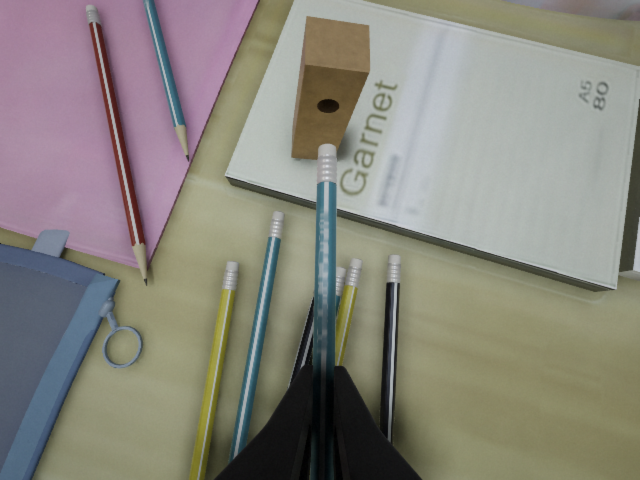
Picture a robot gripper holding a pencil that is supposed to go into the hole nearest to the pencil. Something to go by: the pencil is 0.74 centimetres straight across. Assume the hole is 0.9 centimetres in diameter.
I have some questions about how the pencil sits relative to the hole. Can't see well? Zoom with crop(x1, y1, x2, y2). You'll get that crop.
crop(270, 40, 470, 240)
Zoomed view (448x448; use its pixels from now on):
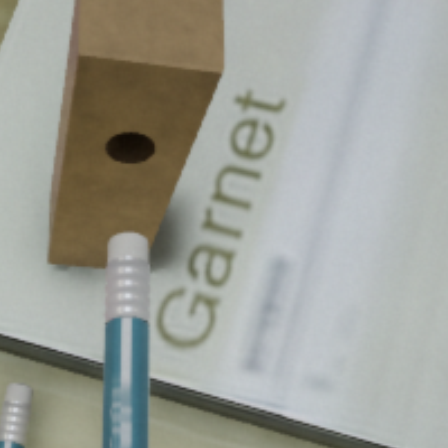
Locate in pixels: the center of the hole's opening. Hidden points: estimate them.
(130, 148)
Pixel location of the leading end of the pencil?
(128, 239)
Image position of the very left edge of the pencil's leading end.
(108, 239)
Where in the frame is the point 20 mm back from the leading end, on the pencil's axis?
(126, 353)
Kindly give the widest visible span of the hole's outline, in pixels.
50
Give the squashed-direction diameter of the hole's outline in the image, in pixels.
31
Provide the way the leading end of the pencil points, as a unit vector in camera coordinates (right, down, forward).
[0.02, -0.97, 0.24]
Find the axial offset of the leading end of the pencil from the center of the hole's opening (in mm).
21.8
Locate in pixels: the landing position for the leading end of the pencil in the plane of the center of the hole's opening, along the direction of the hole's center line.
(130, 124)
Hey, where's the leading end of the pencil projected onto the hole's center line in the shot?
(128, 258)
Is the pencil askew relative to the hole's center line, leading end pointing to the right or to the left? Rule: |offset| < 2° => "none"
none
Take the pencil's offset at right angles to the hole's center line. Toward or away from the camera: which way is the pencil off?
Toward the camera
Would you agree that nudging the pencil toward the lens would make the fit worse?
Yes
